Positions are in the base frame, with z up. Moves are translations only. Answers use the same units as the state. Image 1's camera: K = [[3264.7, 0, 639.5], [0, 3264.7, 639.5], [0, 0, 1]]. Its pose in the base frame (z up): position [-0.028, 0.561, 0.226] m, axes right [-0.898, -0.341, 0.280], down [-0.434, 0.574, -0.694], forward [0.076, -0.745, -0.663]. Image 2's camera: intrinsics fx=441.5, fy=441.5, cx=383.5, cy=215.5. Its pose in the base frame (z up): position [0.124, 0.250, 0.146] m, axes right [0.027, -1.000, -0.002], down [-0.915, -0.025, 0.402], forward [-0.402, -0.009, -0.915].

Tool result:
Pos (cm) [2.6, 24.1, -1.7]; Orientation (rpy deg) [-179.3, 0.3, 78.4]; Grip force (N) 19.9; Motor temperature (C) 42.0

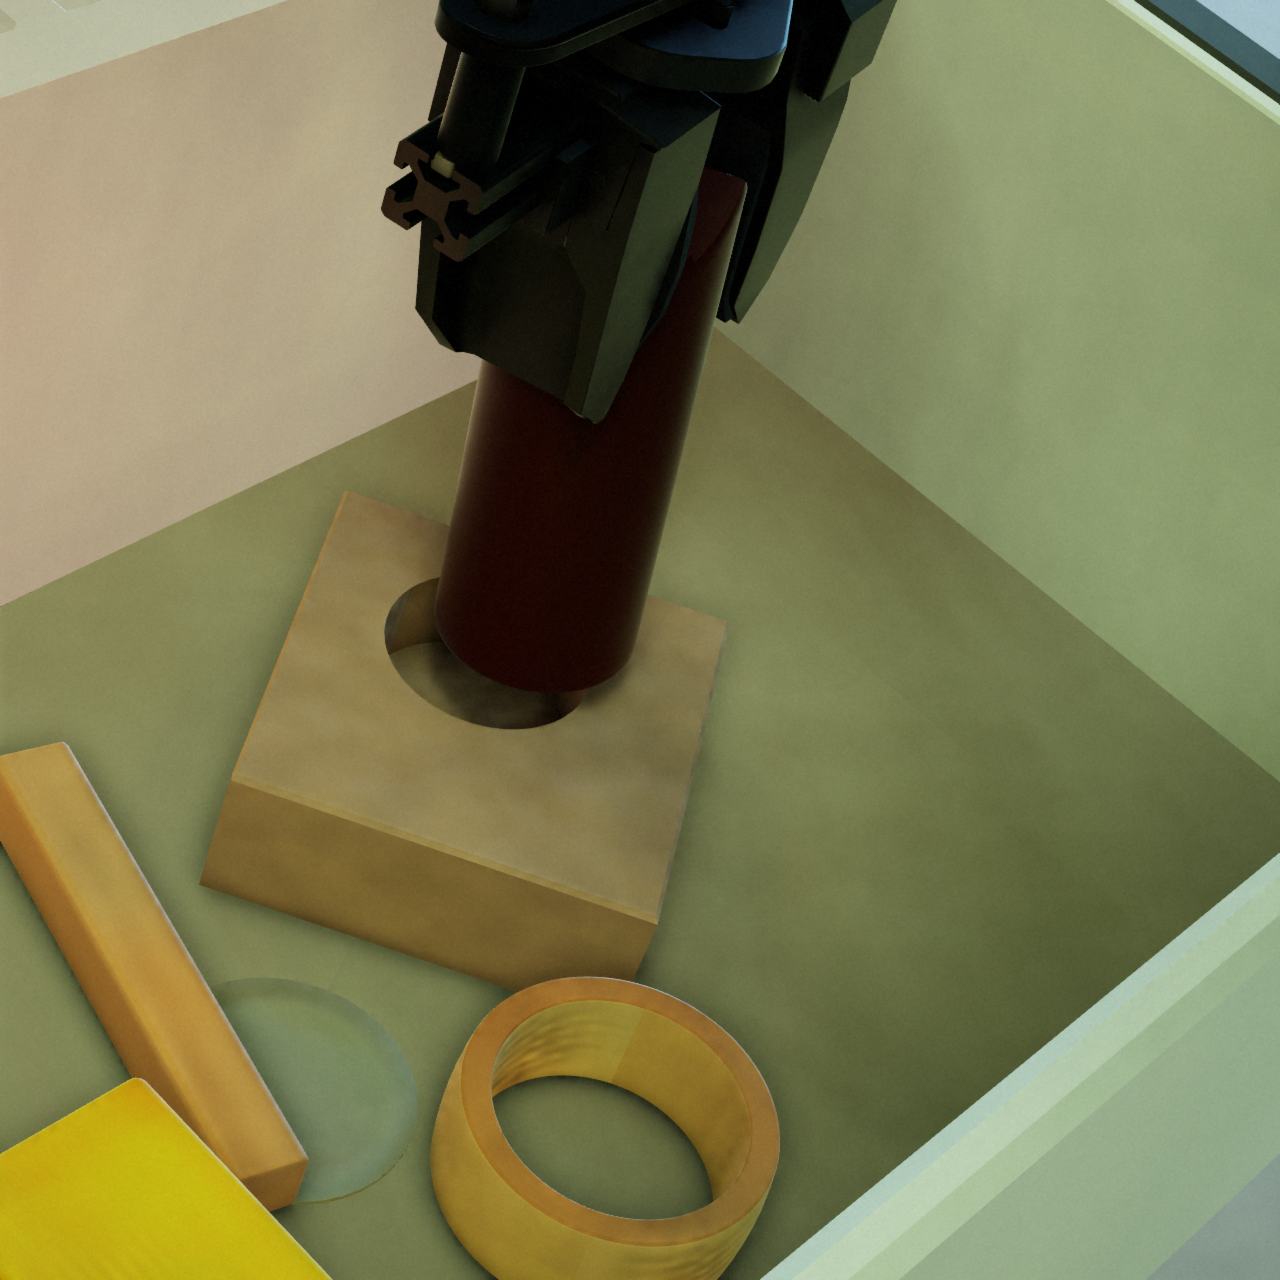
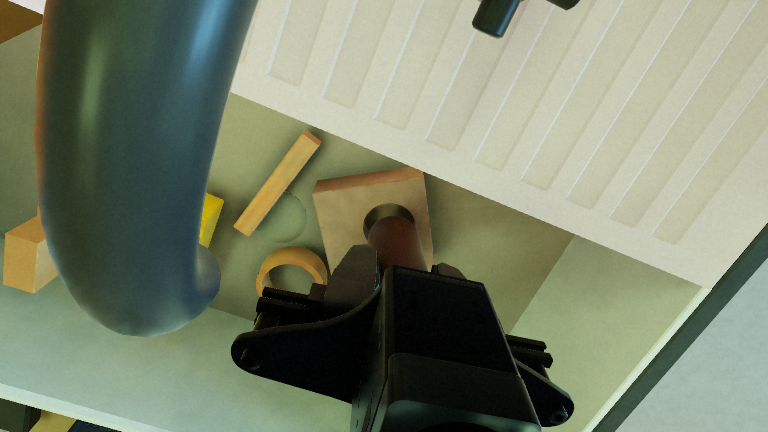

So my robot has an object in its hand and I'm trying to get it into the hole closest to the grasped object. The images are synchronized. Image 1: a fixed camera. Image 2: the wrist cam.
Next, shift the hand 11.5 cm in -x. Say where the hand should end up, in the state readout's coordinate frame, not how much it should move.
[-8.9, 24.1, -1.7]

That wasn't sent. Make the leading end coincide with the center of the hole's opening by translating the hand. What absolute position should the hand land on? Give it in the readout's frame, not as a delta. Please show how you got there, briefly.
Now at [2.6, 24.1, -1.7]
Move by [0.4, 0.2, -0.5]
x: 2.6 + 0.4 = 3.0
y: 24.1 + 0.2 = 24.3
z: -1.7 - 0.5 = -2.2
Answer: [3.0, 24.3, -2.2]
